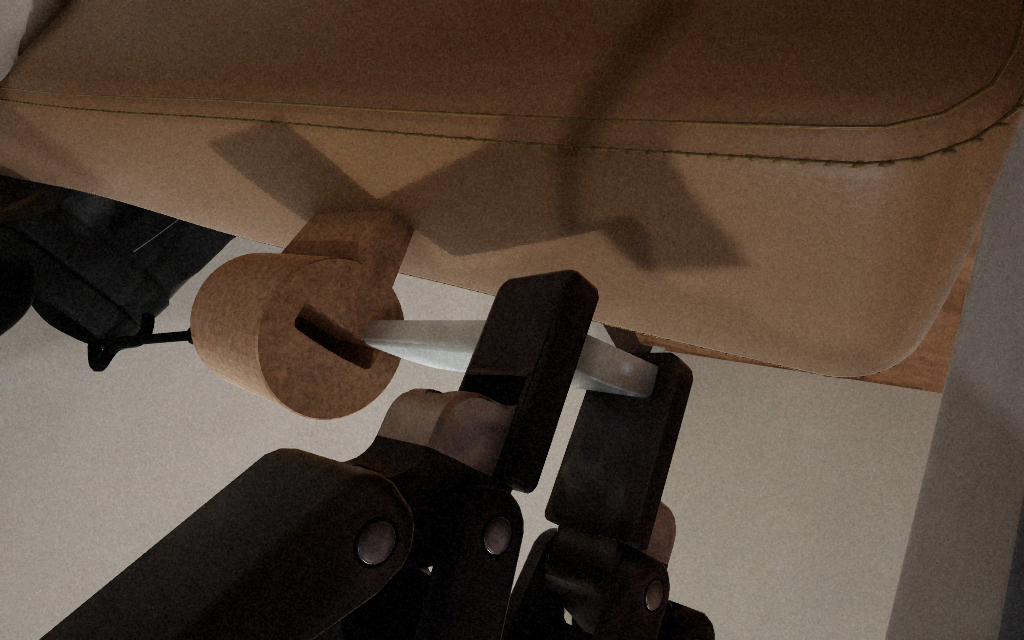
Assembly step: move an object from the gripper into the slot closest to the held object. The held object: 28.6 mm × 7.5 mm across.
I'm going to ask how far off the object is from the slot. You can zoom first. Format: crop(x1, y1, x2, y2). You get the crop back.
crop(110, 10, 720, 620)
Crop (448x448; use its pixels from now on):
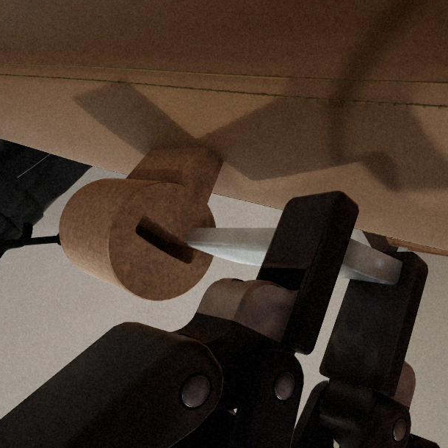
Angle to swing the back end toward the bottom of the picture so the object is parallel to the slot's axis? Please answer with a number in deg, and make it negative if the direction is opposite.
+3
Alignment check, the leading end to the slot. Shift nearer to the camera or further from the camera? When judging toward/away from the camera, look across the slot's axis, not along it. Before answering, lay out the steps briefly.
Leading end at (217, 247), slot at (167, 241)
Gap along the axis ≈ 5.9 mm
Pushed straight in, it lands at (209, 245)
Its miss has a component of 41.3 px further from the camera
Scale that way ≈ 2.05 px/mm
Offset = 41.3 / 2.05 = 20.1 mm
Answer: nearer
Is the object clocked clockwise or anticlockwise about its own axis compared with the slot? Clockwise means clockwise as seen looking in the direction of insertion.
anticlockwise
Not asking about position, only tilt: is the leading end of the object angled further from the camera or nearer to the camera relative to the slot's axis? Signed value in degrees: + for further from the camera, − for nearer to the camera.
+12
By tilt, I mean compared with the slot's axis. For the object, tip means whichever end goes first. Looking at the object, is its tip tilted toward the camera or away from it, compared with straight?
away
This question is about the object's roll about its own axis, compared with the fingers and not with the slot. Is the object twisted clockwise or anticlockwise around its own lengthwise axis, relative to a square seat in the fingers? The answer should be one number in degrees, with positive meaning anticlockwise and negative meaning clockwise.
+10
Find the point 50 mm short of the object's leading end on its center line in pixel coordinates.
(280, 252)
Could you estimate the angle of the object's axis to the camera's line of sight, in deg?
25°
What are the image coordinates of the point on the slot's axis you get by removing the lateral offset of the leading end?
(175, 243)
